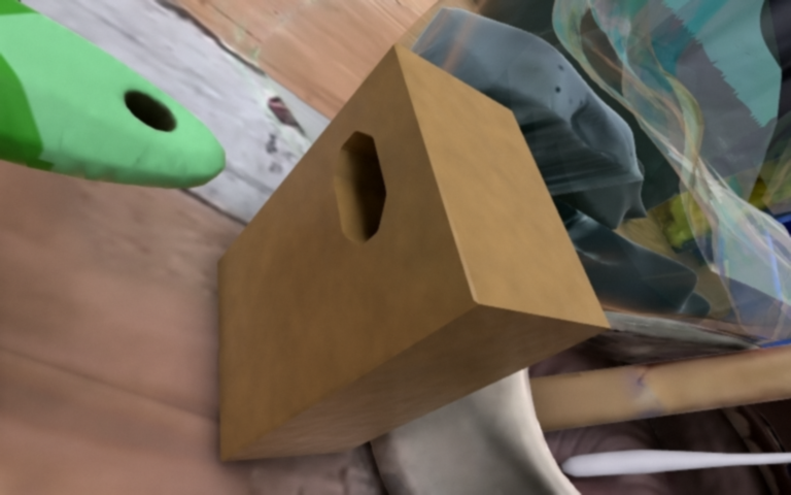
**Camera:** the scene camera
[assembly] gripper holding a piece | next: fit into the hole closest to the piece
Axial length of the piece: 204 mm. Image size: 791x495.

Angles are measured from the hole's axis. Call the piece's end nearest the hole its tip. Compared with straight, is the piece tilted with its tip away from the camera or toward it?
It's tilted with its tip away from the camera.
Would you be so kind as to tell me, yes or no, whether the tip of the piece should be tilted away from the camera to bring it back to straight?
No
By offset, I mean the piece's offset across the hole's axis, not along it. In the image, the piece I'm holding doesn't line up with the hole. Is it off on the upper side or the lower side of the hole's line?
lower
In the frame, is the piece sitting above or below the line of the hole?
Below
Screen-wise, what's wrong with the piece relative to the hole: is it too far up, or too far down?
It's too far down on the screen.
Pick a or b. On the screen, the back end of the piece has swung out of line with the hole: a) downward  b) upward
b
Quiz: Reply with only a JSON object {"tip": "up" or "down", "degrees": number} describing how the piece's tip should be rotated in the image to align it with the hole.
{"tip": "up", "degrees": 6}
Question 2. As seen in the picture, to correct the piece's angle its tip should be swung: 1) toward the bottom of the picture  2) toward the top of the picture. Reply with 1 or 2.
2
